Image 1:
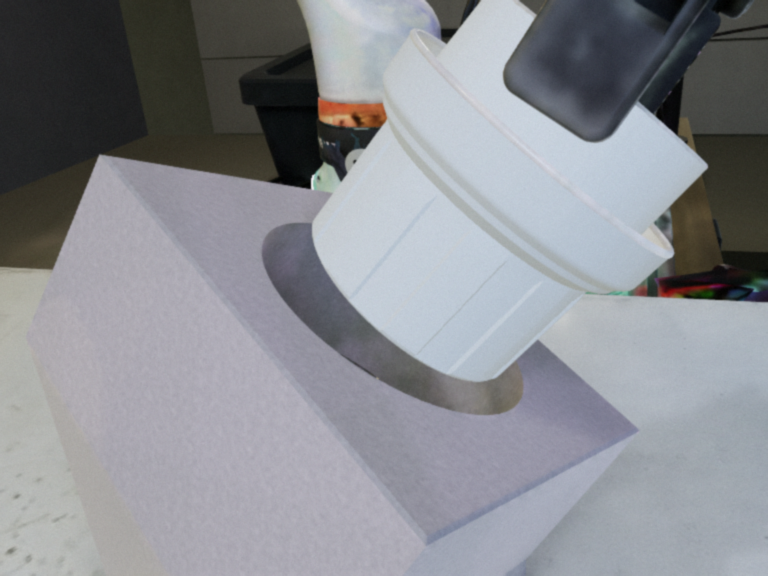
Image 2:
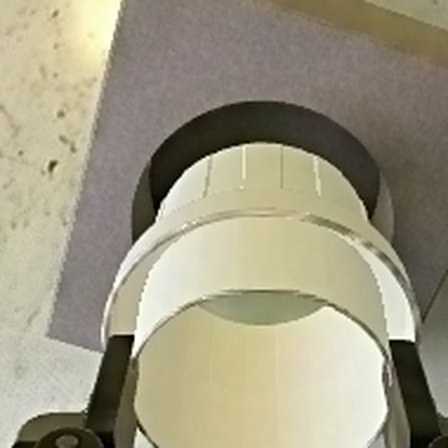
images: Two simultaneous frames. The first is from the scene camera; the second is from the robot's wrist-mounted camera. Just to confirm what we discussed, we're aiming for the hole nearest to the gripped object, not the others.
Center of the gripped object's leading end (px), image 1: [408, 293]
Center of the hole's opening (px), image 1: [397, 308]
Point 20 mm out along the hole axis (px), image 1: [440, 242]
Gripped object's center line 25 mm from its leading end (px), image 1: [475, 216]
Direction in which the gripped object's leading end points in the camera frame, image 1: [-0.60, 0.70, 0.37]
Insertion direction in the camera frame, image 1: [-0.50, 0.79, 0.37]
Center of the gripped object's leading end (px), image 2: [261, 239]
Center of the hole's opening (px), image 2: [260, 232]
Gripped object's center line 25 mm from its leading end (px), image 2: [261, 292]
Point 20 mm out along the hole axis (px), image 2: [258, 263]
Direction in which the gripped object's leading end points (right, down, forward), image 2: [0.04, -0.64, 0.76]
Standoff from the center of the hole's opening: 4.7 mm
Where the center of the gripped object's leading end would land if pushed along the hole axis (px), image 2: [262, 232]
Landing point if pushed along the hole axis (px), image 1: [398, 308]
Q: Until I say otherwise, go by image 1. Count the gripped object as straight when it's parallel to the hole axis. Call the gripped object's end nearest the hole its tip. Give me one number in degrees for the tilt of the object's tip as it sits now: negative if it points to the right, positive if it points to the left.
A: +8°
